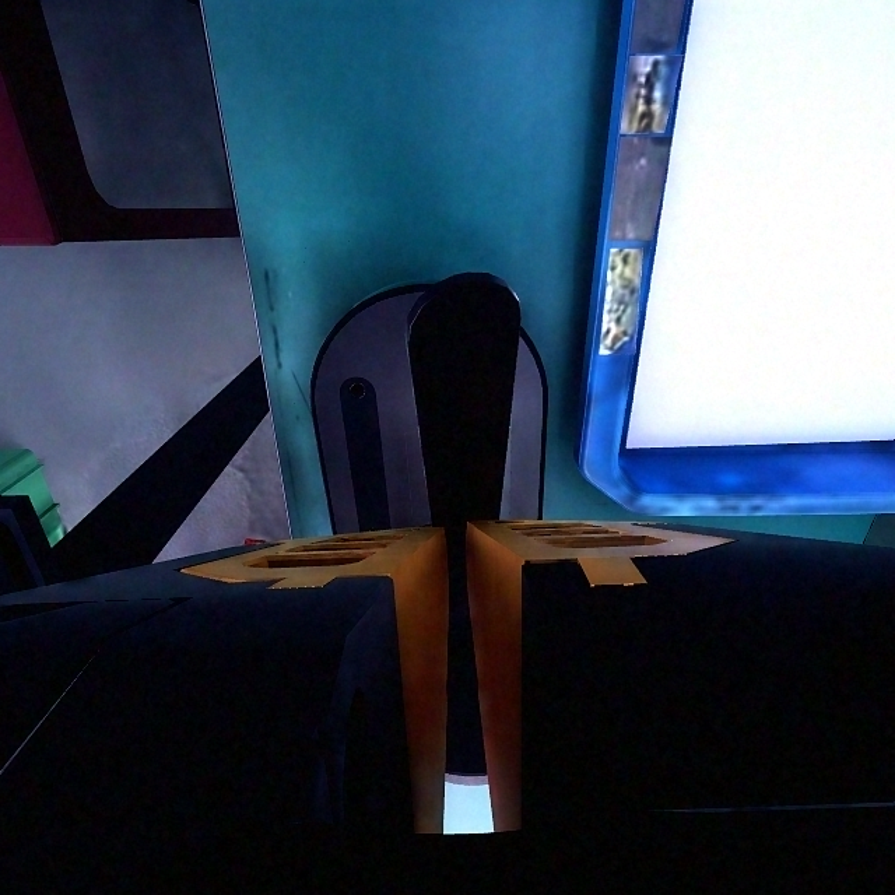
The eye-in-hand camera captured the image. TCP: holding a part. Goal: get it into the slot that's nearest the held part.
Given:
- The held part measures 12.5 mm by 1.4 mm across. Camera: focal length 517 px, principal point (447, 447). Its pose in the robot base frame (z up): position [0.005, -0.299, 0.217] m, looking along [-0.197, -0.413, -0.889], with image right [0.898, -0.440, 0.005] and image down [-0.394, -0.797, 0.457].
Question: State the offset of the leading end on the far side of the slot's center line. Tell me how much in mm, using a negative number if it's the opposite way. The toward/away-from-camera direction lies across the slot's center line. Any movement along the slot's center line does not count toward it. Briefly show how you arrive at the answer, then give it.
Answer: Leading end at (467, 618), slot at (469, 649)
Gap along the axis ≈ 11.1 mm
Pushed straight in, it lands at (467, 632)
Its miss has a component of 16.9 px away from the camera
Scale that way ≈ 3.45 px/mm
Offset = 16.9 / 3.45 = 4.9 mm
Final answer: 4.9
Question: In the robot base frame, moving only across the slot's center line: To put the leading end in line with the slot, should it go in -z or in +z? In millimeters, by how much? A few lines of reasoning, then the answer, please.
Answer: Move right ≈ 0.5 mm, along [0.91, -0.41, 0.02]
Move away from the camera ≈ -4.9 mm, along [0.19, 0.36, -0.91]
z: 0.5 × 0.02 + -4.9 × -0.91 = 4.5 mm
Final answer: +z, 4.5 mm
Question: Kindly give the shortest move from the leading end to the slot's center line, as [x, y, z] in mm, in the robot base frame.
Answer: [-0.5, -2.0, 4.5]
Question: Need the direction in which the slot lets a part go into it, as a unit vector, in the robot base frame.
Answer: [-0.36, -0.84, -0.41]
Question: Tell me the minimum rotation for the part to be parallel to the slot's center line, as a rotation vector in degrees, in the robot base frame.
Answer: [-4, 2, 0]
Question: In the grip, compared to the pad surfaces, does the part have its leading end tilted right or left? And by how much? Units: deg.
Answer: 0°
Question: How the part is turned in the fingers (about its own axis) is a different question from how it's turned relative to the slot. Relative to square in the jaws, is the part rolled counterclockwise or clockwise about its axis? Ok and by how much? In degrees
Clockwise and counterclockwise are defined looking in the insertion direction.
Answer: counterclockwise, 14°
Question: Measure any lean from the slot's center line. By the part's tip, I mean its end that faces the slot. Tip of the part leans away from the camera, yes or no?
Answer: Yes
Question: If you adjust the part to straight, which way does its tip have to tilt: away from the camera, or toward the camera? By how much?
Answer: Toward the camera, 5 degrees
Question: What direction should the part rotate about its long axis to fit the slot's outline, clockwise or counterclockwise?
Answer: clockwise
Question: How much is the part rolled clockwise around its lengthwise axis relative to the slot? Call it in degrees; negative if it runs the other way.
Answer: -14
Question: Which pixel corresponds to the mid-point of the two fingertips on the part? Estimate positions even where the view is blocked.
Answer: (459, 561)
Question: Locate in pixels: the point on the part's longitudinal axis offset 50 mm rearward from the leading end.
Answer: (466, 548)
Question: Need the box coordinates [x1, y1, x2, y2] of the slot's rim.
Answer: [439, 637, 500, 661]
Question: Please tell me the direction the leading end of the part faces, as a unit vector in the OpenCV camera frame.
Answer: [0.03, 0.56, 0.83]
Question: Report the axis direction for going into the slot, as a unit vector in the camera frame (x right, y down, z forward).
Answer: [0.04, 0.62, 0.78]
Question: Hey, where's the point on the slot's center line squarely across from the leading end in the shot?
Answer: (469, 636)
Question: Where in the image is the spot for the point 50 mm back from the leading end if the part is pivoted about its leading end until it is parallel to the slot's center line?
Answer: (464, 530)
